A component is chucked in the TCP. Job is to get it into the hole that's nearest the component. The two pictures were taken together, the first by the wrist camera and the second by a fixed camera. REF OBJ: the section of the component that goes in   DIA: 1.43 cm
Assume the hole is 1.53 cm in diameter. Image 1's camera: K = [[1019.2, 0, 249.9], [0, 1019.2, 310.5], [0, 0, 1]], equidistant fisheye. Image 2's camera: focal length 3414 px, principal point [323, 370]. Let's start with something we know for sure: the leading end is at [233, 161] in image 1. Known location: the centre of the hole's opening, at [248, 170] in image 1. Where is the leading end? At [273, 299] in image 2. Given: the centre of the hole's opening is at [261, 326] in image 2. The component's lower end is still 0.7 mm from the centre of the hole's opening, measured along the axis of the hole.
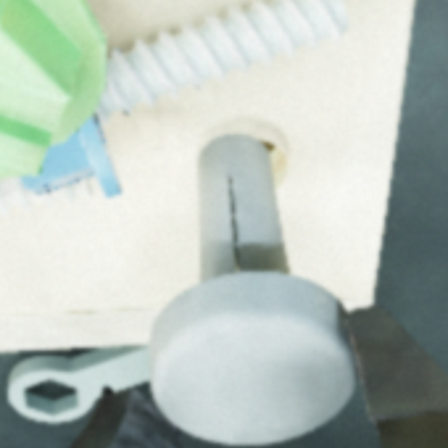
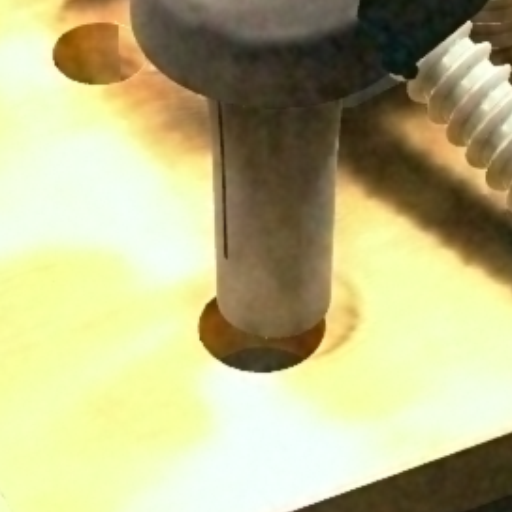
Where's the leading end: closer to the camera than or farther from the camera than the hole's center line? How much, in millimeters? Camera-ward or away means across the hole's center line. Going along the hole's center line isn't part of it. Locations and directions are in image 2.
farther, 4 mm

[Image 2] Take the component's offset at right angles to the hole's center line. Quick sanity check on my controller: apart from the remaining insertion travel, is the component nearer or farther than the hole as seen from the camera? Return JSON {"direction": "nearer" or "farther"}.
{"direction": "farther"}
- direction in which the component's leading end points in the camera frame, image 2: [-0.01, 0.70, 0.72]
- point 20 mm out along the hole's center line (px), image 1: [257, 242]
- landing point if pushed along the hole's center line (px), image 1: [233, 158]

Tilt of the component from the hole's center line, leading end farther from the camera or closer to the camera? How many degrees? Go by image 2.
closer, 1°
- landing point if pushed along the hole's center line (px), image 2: [273, 303]
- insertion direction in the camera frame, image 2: [0.00, 0.69, 0.73]
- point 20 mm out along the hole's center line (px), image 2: [260, 207]
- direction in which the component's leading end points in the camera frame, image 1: [-0.07, -0.74, 0.67]
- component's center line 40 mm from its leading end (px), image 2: [275, 49]
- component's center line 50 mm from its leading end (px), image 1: [253, 364]

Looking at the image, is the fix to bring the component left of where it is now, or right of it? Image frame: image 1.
The fix is to bring it right.

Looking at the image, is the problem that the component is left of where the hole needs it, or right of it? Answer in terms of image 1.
It's left of it.
